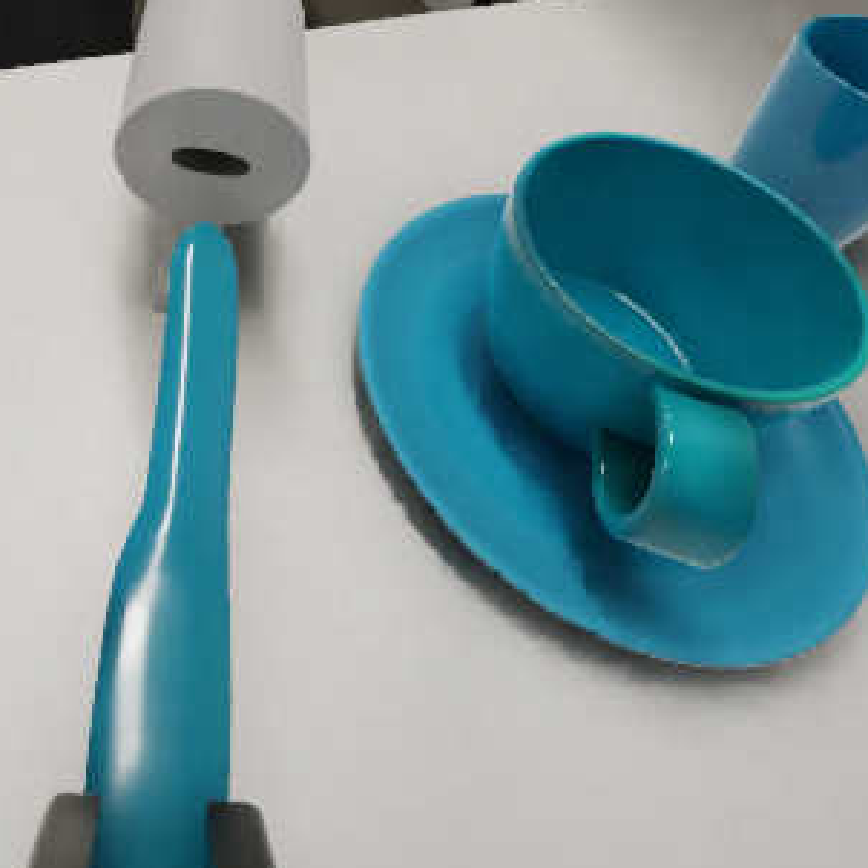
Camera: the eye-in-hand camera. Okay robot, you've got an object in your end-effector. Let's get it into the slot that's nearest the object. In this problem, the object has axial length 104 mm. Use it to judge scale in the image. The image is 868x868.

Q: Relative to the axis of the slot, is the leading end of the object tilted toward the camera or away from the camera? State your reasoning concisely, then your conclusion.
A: If it were straight, the object would be seen about 51° from end-on
It's seen about 59° from end-on
Its rear end leans 59 - 51 = 8° away from the camera, so its leading end points toward the camera
Answer: toward
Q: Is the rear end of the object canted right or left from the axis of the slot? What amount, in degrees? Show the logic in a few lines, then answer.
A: Leading end at [206, 225]
50 mm back along its center line: [184, 545]
If it were straight, that would be at [179, 530]
The difference has a component of 5.8 px right
At about 7.54 px/mm, that's 5.8 / 7.54 = 0.8 mm
Its rear end leans asin(0.8 / 50) = 1° that way, so its leading end points left
Answer: right, 1°
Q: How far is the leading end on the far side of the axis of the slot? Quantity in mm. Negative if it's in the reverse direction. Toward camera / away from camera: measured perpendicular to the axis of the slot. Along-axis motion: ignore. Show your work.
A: Leading end at [206, 225], slot at [210, 162]
Gap along the axis ≈ 10.5 mm
Pushed straight in, it lands at [209, 181]
Its miss has a component of 19.4 px away from the camera
Scale that way ≈ 3.6 px/mm
Offset = 19.4 / 3.6 = 5.4 mm
Answer: 5.4
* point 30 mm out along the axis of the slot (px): [198, 301]
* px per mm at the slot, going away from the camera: 3.7
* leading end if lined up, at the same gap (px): [207, 205]
